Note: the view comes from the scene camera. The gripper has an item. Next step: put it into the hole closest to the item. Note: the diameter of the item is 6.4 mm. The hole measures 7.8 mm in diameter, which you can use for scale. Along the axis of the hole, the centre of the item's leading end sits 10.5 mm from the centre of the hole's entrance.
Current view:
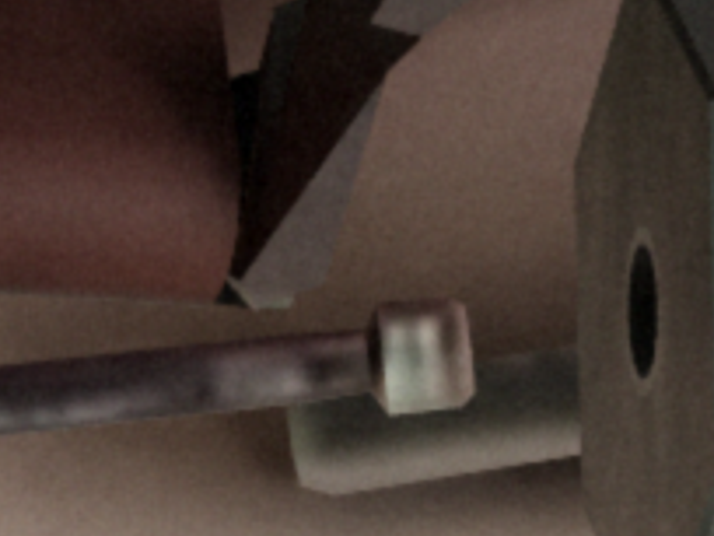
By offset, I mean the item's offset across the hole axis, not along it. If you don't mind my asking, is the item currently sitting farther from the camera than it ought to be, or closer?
closer

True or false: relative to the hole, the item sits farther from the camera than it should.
False

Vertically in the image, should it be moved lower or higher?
Higher

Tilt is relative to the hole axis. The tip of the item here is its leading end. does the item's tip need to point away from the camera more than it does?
yes

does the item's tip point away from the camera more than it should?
no

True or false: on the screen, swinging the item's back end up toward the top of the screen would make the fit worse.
False
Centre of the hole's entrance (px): (642, 311)
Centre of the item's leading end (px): (469, 349)
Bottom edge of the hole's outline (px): (643, 379)
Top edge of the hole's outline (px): (642, 242)
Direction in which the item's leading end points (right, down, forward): [0.99, -0.11, 0.09]
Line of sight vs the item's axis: 88.2°
